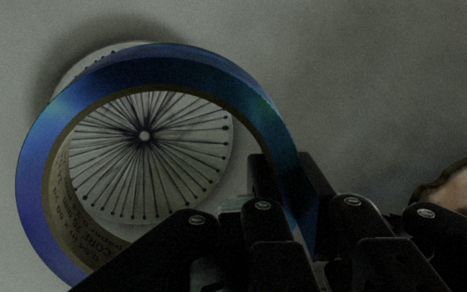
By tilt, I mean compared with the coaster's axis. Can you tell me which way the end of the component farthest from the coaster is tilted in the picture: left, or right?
Left
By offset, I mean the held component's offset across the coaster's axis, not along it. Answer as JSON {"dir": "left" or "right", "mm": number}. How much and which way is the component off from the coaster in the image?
{"dir": "right", "mm": 16}
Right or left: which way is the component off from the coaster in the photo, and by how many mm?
Right, 16 mm
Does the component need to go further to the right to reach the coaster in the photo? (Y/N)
N
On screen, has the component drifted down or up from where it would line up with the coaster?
Up
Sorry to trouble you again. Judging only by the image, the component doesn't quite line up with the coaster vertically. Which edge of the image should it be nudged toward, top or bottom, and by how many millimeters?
Bottom, 3 mm
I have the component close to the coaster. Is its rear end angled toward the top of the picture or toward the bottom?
Bottom
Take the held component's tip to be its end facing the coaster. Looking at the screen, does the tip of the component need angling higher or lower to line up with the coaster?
Lower
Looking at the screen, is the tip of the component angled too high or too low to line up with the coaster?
Too high
